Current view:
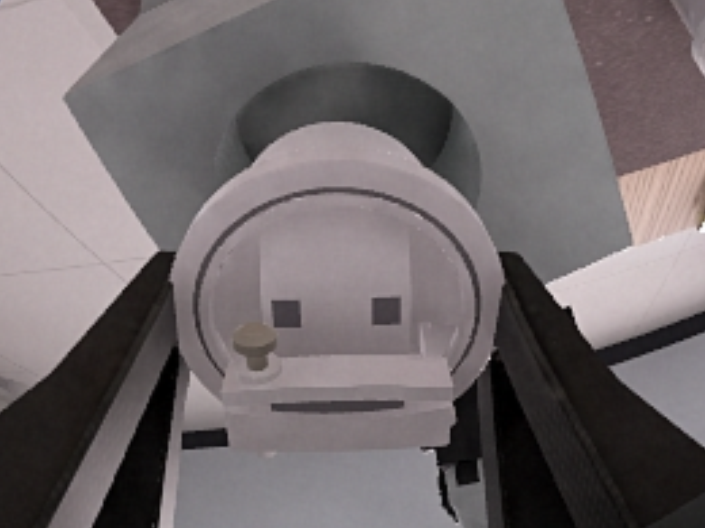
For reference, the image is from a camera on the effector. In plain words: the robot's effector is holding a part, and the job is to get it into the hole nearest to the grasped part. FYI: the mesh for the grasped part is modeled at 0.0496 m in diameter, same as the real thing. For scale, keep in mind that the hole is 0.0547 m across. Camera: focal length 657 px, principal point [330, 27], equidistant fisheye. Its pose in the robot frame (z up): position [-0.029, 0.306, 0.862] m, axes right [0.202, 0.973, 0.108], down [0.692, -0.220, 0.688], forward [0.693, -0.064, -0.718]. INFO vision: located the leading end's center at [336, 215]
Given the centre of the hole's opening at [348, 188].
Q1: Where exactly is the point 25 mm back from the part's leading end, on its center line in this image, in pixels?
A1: [337, 276]
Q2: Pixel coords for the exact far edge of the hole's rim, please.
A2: [351, 291]
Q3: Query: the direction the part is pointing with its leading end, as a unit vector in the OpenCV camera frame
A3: [0.01, -0.12, 0.99]
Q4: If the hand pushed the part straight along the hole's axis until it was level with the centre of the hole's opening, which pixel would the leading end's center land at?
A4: [336, 202]
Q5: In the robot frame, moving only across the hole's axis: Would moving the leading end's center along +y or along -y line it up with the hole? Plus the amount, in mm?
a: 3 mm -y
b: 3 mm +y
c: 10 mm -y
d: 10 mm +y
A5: b
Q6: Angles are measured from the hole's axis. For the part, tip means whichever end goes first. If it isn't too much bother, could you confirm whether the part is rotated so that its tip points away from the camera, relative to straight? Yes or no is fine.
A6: Yes
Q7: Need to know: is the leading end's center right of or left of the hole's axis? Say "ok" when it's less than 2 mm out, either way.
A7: Left
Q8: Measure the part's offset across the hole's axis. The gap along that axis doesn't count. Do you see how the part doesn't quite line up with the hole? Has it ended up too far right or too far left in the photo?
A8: It's ended up too far left.
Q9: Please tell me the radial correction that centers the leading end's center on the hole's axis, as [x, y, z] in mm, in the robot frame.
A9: [-2.4, 3.0, -1.2]
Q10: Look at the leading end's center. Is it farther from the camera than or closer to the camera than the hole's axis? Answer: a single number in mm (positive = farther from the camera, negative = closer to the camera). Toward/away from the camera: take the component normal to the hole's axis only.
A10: 3
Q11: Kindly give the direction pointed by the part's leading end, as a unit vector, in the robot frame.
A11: [0.60, -0.03, -0.80]
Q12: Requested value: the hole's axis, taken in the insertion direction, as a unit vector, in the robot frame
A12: [0.46, 0.00, -0.89]
